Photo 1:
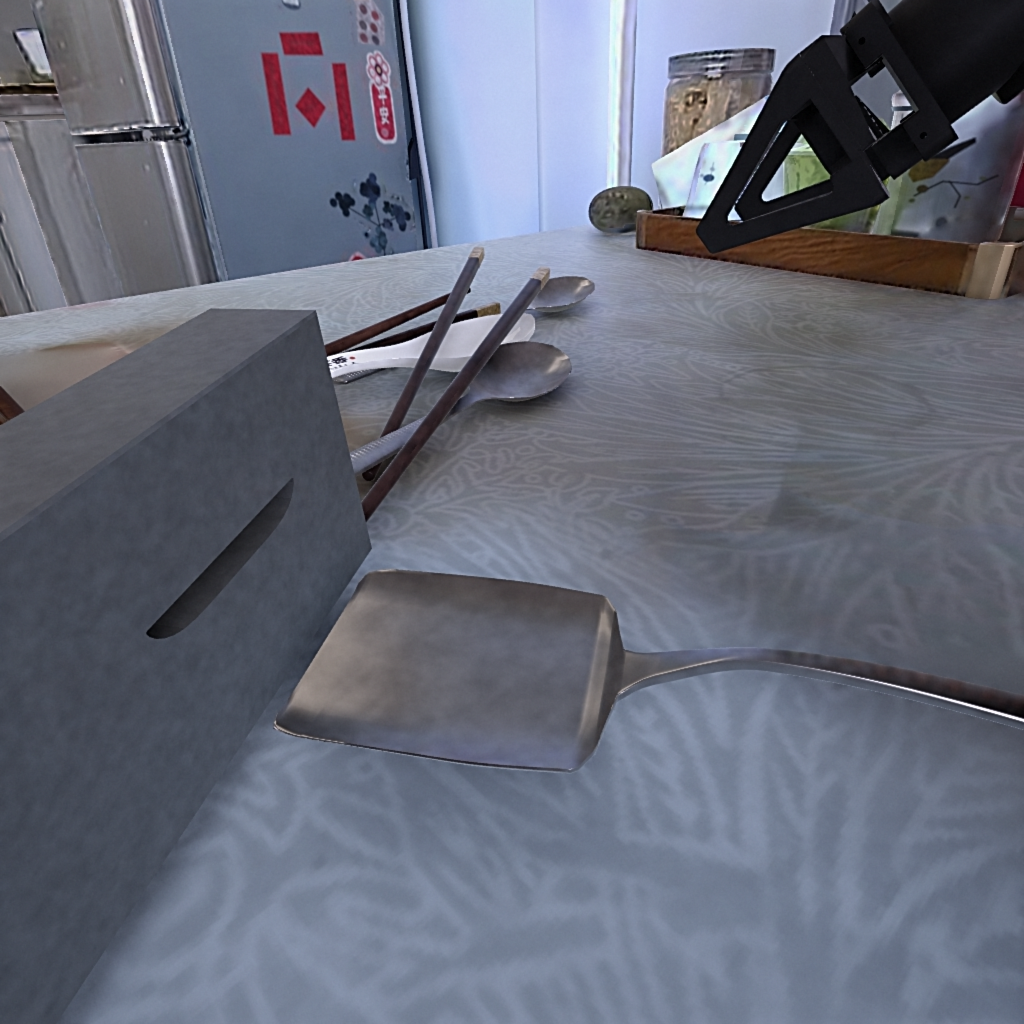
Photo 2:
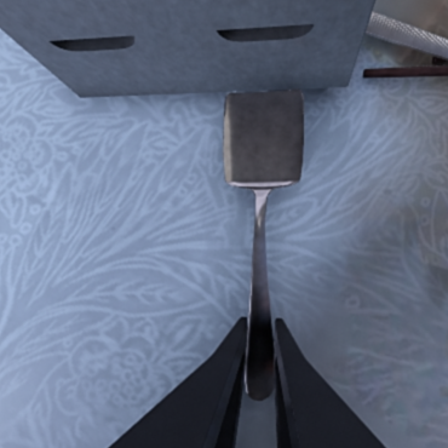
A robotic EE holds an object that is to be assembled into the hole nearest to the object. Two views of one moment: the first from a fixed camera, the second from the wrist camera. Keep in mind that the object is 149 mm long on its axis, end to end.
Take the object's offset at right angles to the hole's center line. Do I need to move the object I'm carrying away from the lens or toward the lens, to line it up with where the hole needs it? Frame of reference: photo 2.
I need to move it toward the lens.
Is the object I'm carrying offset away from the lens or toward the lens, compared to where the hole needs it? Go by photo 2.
It's offset away from the lens.
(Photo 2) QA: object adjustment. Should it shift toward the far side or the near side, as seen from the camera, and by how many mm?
Near side, 16.3 mm
